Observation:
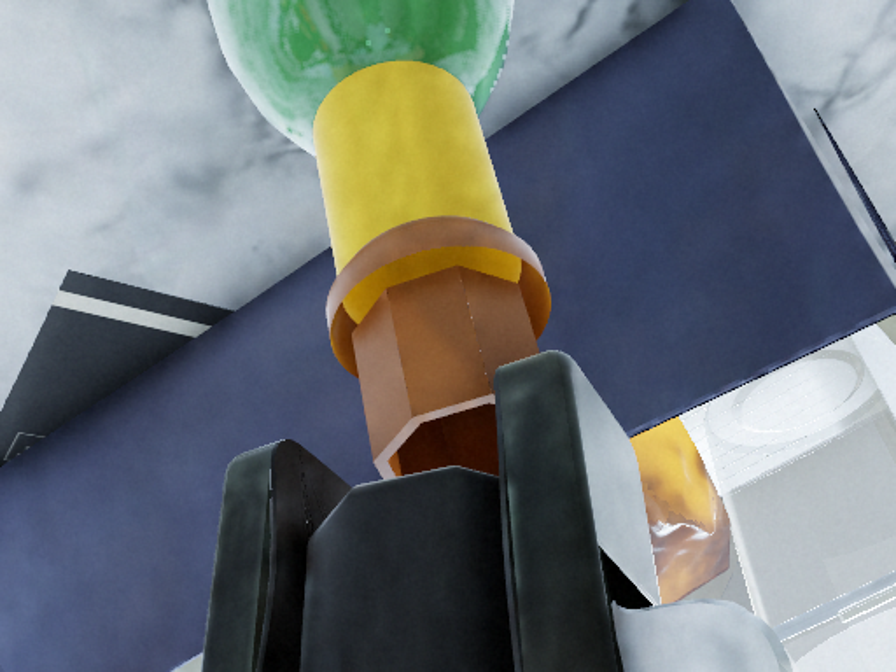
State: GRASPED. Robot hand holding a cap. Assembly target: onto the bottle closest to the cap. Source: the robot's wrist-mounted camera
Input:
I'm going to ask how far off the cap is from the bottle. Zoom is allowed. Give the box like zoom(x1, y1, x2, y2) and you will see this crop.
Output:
zoom(200, 172, 700, 672)
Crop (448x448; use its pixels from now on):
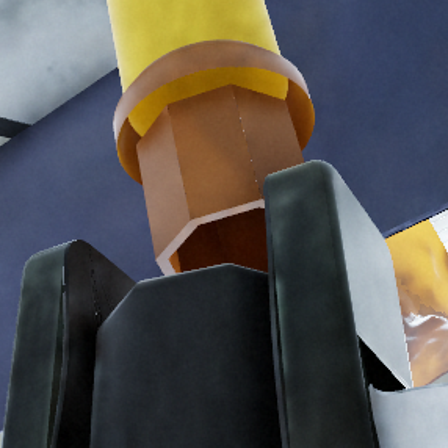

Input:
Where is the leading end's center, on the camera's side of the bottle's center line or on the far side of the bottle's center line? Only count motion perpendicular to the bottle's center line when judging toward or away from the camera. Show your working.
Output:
Leading end at (217, 321), bottle at (245, 253)
Gap along the axis ≈ 10.2 mm
Pushed straight on, it lands at (202, 246)
Its miss has a component of 15.9 px towards the camera
Scale that way ≈ 4.41 px/mm
Offset = 15.9 / 4.41 = 3.6 mm
Answer: Camera's side

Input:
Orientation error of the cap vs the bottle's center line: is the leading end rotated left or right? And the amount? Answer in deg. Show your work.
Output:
Leading end at (217, 321)
10 mm back along its center line: (221, 405)
If it were straight, that would be at (235, 404)
The difference has a component of 13.7 px left
At about 9.4 px/mm, that's 13.7 / 9.4 = 1.5 mm
Its rear end leans asin(1.5 / 10) = 9° that way, so its leading end points right
Answer: 9° right

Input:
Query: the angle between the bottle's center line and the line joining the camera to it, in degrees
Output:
58

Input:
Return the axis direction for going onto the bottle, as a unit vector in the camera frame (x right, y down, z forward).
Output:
[-0.19, -0.77, 0.62]

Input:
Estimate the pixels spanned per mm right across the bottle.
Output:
8.2

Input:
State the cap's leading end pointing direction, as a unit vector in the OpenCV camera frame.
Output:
[-0.04, -0.77, 0.64]
